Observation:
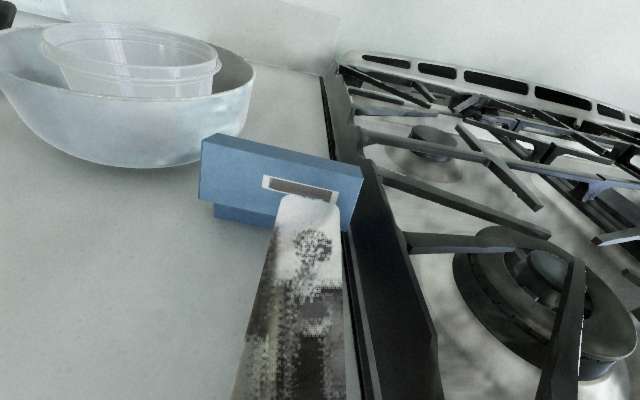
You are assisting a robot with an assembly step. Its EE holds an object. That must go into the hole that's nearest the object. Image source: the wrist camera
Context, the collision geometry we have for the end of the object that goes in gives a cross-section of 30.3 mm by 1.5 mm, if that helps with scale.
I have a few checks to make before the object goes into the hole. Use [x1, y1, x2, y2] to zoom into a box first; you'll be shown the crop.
[170, 80, 490, 400]
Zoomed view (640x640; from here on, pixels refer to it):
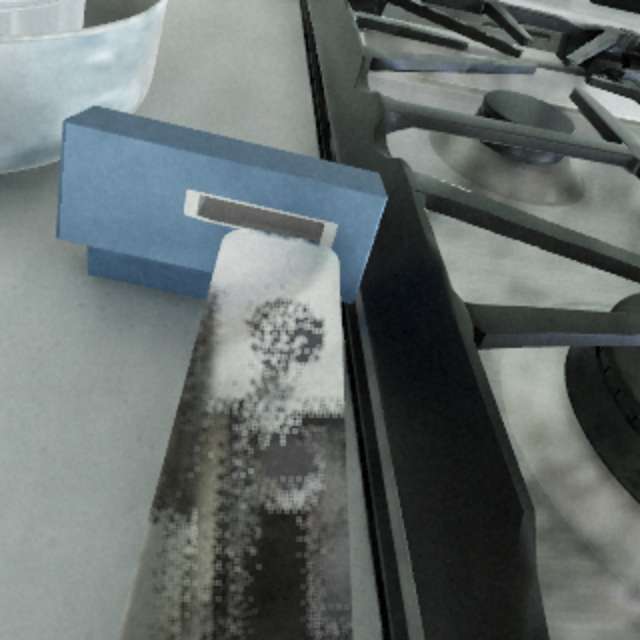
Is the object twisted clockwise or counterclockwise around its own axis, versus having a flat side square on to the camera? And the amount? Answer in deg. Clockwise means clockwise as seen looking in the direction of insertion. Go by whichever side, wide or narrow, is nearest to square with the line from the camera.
clockwise, 5°
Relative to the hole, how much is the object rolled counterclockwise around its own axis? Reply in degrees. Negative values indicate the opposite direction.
1
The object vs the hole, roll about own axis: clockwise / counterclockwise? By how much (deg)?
counterclockwise, 1°
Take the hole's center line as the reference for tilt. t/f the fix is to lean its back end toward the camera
true
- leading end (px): [282, 236]
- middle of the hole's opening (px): [260, 220]
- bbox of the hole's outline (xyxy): [195, 194, 325, 244]
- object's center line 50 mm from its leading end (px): [264, 397]
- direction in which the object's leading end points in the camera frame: [0.04, -0.62, 0.78]
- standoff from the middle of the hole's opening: 9.6 mm
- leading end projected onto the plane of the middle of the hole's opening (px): [284, 223]
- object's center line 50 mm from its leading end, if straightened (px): [267, 347]
